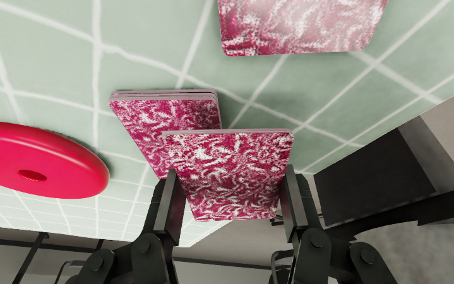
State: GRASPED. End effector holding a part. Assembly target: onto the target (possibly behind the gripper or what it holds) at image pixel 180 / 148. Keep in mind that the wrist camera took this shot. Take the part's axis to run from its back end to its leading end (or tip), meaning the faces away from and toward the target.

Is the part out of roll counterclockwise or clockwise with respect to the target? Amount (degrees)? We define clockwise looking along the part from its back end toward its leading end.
0°
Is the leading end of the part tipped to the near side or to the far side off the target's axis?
far side
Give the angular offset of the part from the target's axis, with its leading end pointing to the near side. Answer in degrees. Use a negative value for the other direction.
-6
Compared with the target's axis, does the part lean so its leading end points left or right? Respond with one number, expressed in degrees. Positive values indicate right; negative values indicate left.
0
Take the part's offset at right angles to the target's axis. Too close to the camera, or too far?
Too close.
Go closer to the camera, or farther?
Farther.
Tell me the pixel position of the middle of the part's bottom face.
[231, 182]
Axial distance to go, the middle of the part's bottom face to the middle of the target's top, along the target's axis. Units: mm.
26 mm
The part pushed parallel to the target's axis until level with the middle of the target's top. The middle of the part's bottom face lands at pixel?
[232, 146]
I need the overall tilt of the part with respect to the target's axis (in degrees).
6
